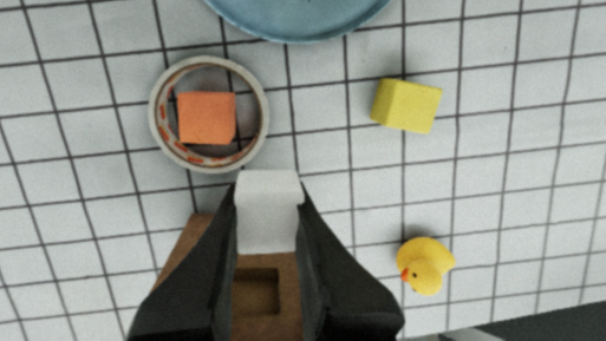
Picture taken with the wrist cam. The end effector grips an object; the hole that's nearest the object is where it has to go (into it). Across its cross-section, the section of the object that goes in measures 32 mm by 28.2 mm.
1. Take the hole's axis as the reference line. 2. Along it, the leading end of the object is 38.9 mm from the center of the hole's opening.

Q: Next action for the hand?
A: Swing the object's rear end 4° further from the camera, pivoting on its leading end. Shift the object 1.22 cm to the left and 0.59 cm further from the camera. Then push it straight in.

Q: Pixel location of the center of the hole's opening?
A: (247, 289)

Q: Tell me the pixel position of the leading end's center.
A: (268, 235)

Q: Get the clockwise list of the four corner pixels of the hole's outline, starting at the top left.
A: (219, 268), (278, 266), (281, 315), (208, 318)

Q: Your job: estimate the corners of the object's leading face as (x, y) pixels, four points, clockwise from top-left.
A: (241, 220), (294, 218), (301, 253), (236, 256)

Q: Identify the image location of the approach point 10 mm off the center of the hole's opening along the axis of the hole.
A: (247, 274)

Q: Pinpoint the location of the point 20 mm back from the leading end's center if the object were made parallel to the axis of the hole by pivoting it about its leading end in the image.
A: (269, 201)

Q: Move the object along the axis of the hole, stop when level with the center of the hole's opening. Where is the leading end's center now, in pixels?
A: (268, 296)
